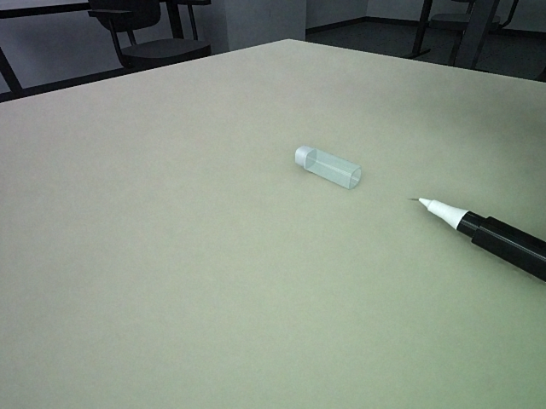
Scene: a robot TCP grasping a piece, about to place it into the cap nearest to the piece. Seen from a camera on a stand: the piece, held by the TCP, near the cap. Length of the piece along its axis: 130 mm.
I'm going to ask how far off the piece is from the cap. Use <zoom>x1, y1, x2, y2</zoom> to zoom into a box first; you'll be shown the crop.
<zoom>310, 90, 520, 300</zoom>
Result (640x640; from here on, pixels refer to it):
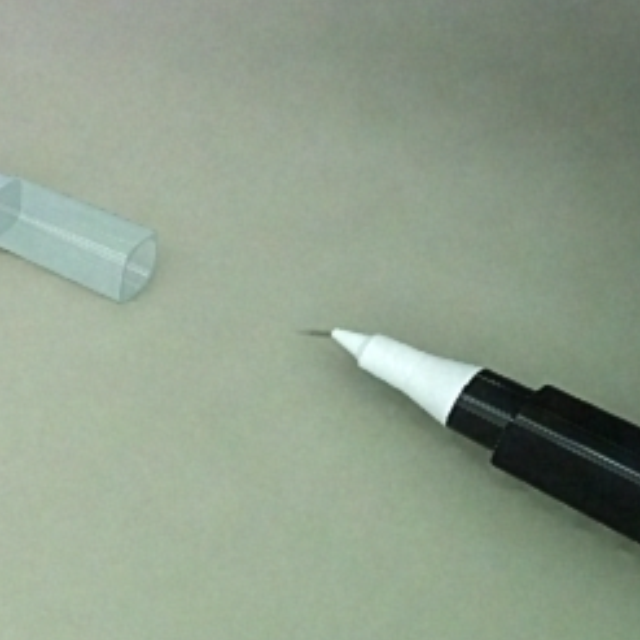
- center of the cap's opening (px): (139, 267)
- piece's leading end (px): (331, 331)
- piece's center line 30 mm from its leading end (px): (580, 455)
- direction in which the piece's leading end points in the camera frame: [-0.62, -0.47, 0.63]
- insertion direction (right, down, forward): [-0.72, -0.42, 0.55]
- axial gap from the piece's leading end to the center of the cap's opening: 29.2 mm
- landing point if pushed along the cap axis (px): (138, 250)
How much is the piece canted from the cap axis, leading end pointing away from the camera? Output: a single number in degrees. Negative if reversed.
7.1
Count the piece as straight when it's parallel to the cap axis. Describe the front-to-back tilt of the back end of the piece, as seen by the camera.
Leaning toward the camera
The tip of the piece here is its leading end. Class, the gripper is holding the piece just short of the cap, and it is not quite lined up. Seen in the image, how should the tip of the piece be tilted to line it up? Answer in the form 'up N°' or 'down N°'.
down 4.0°
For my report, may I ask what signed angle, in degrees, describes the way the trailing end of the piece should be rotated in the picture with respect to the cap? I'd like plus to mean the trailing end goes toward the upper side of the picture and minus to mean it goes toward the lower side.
+4.0°
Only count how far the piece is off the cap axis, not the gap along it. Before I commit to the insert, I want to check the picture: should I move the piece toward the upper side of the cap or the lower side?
Move it toward the lower side in the picture.
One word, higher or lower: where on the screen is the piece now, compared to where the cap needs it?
higher
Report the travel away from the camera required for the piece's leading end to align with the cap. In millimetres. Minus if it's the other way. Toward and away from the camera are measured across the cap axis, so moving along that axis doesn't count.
3.2
